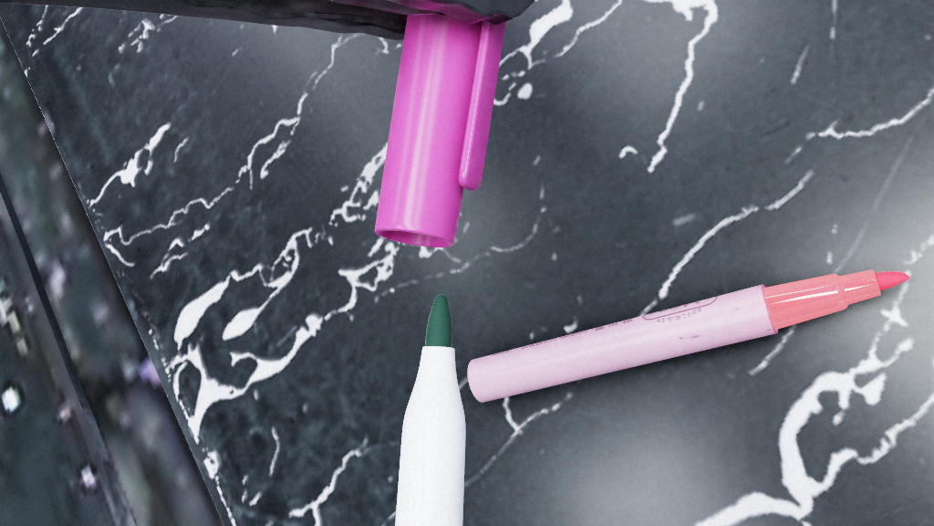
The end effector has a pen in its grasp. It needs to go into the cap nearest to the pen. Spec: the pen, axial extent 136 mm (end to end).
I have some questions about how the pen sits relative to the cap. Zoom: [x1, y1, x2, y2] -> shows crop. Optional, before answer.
[200, 110, 590, 500]
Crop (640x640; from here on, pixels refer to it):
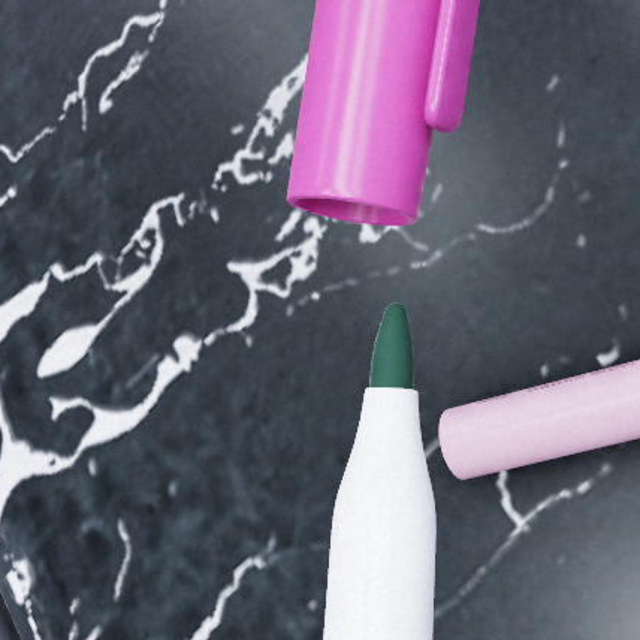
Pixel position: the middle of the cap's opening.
(351, 211)
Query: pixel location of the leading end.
(396, 302)
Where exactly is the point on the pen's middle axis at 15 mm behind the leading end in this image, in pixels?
(385, 495)
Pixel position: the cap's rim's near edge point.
(352, 201)
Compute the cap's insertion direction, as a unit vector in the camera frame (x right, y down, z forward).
[0.15, -0.98, 0.14]
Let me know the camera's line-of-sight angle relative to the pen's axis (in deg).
82.9°
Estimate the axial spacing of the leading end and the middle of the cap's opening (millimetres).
7 mm
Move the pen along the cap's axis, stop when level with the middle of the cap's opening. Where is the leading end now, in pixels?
(409, 214)
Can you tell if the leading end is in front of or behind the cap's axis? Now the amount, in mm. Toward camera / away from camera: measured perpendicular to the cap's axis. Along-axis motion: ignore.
in front, 3 mm
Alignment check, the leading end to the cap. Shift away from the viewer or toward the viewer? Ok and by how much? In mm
away, 3 mm
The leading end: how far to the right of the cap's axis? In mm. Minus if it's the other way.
5
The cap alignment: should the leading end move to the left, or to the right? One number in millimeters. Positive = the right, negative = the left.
-5
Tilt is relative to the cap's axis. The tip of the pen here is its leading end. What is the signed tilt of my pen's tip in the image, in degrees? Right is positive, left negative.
-5.5°
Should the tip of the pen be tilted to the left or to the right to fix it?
The tip should be tilted to the right.
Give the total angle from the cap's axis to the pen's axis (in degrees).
5.6°
